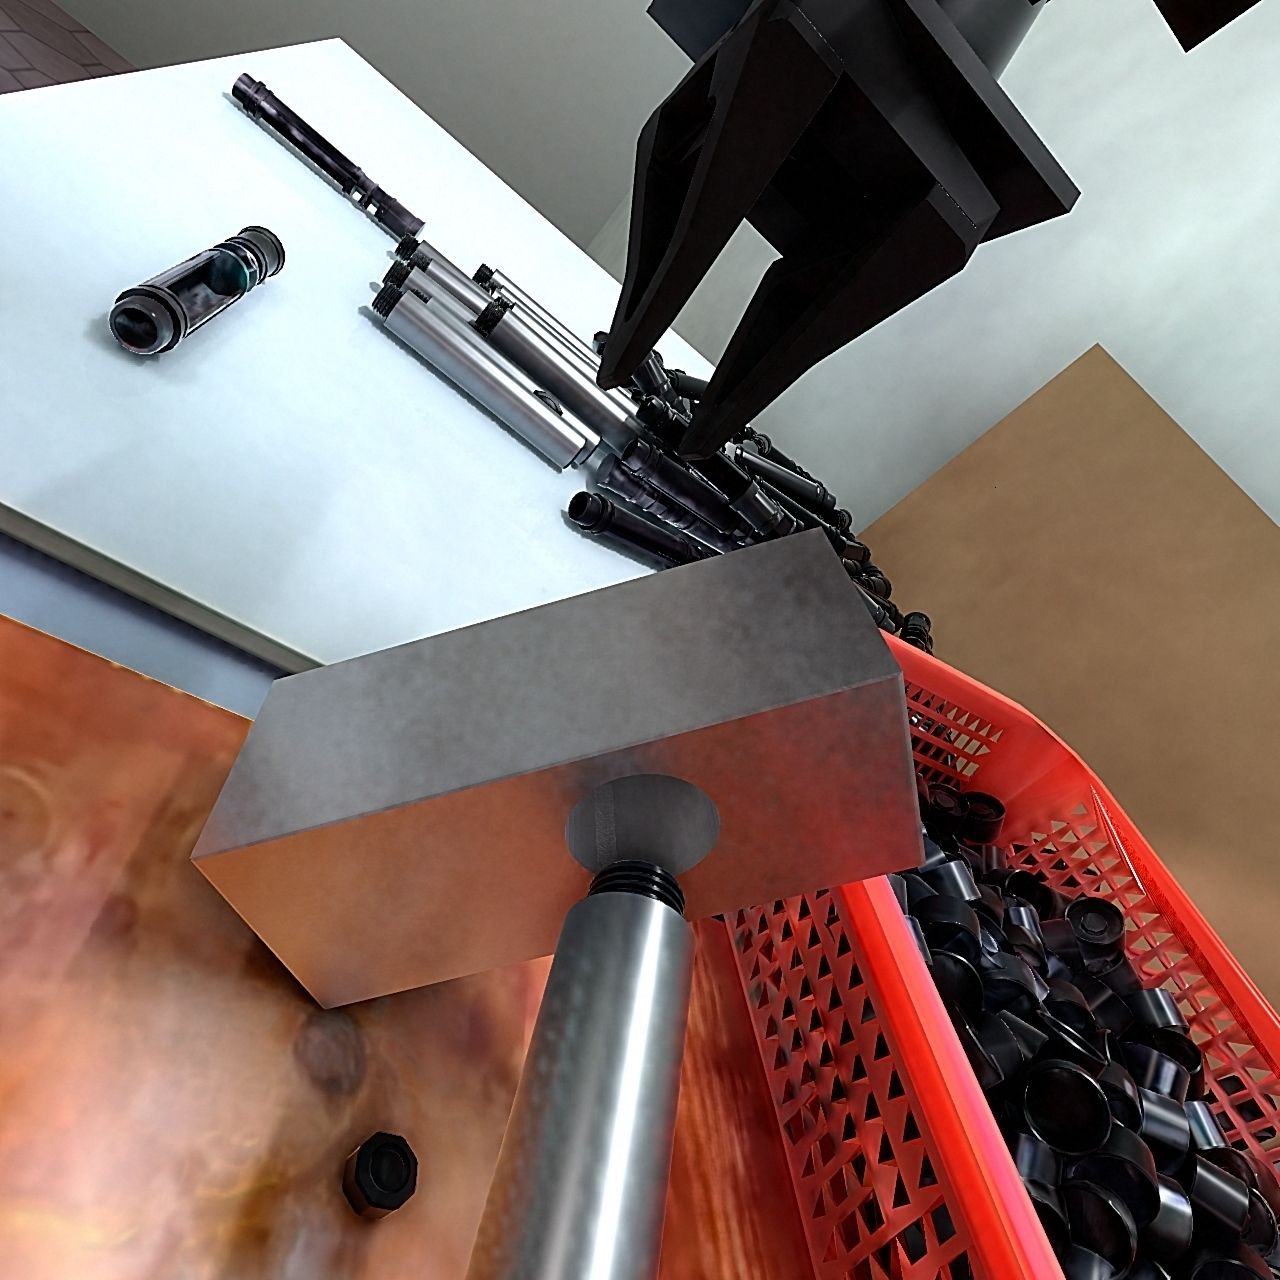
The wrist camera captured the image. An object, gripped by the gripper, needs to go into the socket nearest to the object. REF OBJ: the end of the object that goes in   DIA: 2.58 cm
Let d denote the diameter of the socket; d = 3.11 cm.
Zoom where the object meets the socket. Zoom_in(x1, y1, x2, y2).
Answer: zoom_in(400, 620, 1060, 1280)
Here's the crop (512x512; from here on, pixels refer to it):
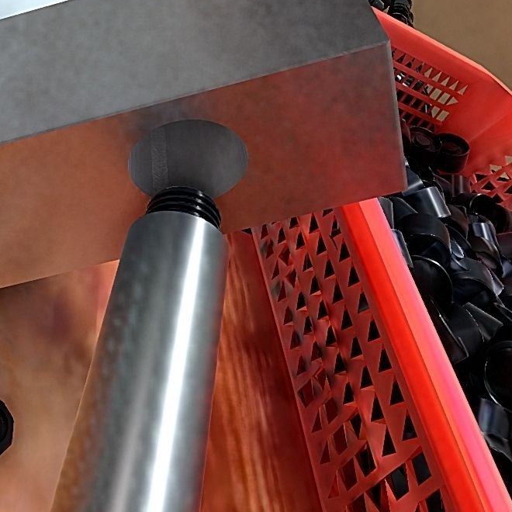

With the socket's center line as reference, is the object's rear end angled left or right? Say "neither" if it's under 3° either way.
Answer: left

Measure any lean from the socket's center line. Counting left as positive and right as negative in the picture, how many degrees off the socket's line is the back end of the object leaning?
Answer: 13°

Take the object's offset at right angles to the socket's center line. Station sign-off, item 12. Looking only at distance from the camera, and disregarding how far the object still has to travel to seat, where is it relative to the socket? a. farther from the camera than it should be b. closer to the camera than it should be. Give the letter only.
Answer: a

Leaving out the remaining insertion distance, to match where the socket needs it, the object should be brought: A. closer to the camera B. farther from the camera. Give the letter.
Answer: A

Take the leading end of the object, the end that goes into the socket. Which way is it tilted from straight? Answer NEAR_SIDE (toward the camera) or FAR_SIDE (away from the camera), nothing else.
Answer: FAR_SIDE

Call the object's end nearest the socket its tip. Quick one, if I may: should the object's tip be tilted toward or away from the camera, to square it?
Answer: Toward
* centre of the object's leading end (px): (185, 208)
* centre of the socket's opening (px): (188, 164)
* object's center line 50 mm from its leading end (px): (145, 409)
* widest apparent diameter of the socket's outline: 121 px
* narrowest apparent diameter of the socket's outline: 84 px
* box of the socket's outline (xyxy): [128, 119, 248, 203]
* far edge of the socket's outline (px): (192, 203)
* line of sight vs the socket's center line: 47°
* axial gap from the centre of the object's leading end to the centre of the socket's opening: 5 mm
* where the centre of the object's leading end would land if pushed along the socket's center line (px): (183, 194)
